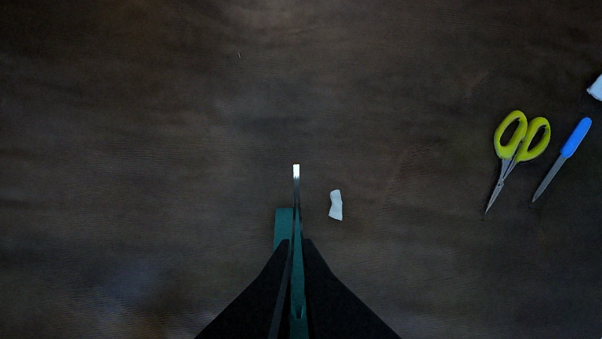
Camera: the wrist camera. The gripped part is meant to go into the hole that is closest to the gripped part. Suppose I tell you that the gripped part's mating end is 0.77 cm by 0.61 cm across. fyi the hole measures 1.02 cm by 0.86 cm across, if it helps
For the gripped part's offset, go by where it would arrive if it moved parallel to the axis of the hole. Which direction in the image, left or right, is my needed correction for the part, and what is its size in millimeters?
Left, 3 mm
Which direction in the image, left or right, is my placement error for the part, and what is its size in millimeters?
Right, 3 mm
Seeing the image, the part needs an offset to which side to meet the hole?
The left
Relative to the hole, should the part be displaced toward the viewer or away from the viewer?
Away from the viewer
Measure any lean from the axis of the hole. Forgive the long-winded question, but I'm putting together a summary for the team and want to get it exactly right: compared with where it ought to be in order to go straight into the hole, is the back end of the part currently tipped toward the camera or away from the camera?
Toward
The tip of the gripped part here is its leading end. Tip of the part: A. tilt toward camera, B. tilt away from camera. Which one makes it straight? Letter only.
A
